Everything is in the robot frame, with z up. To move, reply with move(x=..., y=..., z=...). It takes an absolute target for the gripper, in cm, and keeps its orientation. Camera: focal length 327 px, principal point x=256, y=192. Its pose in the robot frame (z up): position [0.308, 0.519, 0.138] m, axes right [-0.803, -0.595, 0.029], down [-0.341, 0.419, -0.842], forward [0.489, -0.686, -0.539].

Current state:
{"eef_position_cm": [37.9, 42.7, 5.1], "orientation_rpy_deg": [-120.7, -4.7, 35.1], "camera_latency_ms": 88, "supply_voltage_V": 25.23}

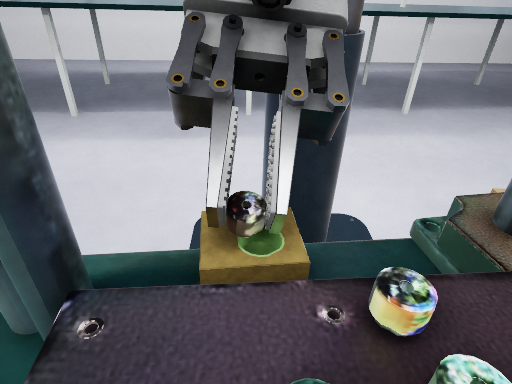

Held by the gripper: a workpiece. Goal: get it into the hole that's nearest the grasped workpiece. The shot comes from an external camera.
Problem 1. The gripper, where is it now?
[37.9, 42.7, 5.1]
